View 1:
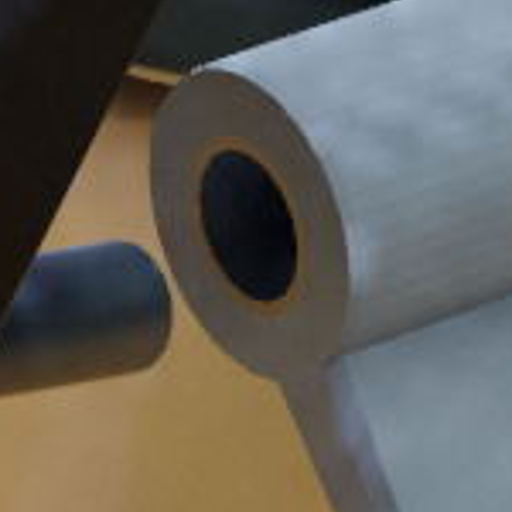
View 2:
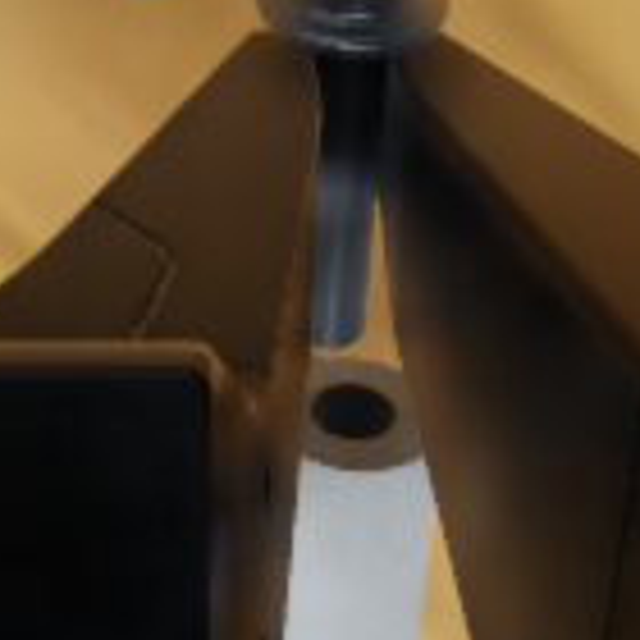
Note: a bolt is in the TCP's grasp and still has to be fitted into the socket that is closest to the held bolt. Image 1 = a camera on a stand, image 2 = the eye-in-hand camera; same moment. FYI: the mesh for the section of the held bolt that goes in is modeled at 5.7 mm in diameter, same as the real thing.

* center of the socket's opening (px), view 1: [248, 225]
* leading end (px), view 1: [134, 305]
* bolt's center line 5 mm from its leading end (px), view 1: [43, 321]
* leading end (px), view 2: [329, 325]
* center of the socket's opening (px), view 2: [353, 411]
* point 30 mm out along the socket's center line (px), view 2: [382, 77]
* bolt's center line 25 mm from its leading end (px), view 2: [347, 65]
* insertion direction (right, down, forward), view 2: [-0.02, 0.90, 0.43]
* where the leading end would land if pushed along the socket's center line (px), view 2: [322, 407]
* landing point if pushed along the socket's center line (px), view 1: [282, 253]
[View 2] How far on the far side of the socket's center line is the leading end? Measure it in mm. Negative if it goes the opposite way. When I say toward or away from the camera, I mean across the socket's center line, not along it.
0
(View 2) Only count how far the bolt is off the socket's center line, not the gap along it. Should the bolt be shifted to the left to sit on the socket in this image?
No
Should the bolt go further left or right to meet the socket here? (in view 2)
right
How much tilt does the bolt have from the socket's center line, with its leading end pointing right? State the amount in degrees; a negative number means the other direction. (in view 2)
0
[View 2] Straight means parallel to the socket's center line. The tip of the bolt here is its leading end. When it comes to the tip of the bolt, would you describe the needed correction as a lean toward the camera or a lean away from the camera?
Toward
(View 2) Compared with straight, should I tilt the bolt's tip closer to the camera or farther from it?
Closer to the camera.
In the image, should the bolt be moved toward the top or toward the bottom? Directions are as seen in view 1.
Top
